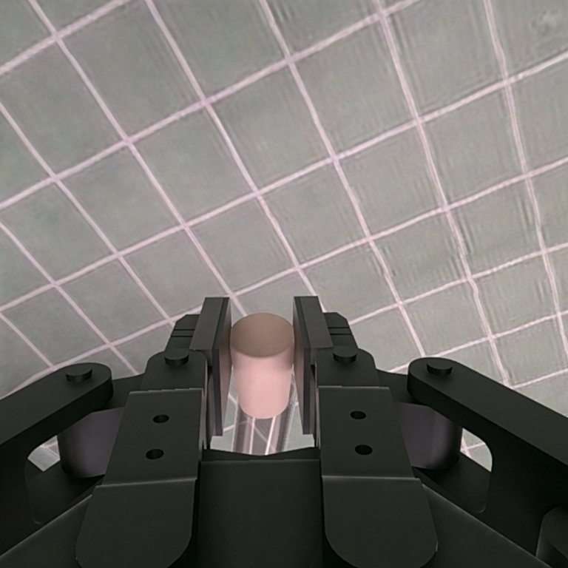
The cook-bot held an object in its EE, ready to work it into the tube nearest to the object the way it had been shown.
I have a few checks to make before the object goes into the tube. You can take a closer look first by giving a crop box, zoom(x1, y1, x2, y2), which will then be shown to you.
zoom(150, 280, 340, 470)
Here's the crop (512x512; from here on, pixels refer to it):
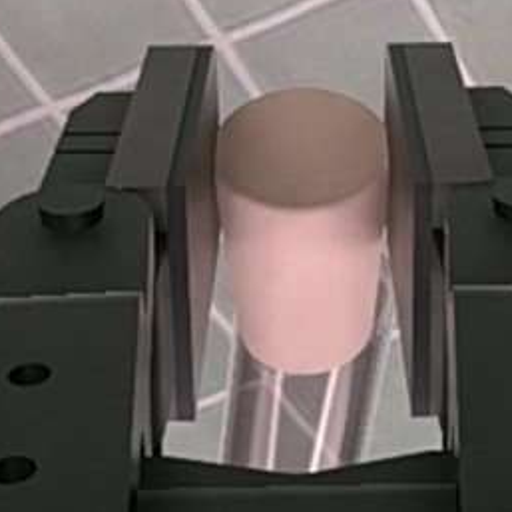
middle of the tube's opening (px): [319, 279]
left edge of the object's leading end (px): [238, 317]
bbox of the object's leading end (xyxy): [237, 271, 373, 378]
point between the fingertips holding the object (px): [302, 157]
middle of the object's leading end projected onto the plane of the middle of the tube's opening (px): [304, 329]
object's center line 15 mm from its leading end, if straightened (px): [319, 230]
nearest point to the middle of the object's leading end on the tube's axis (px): [320, 272]
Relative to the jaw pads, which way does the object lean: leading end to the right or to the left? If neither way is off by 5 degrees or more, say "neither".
neither
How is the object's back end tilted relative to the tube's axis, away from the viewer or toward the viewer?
toward
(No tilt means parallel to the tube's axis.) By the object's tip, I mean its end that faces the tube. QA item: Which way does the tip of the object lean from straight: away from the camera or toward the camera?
The tip leans 1.7° away from the camera.
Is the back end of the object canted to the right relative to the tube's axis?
no
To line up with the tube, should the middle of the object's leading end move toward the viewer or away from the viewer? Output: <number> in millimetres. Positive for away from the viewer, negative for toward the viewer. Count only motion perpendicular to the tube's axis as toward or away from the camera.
8
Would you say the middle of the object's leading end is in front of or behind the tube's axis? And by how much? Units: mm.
8 mm in front
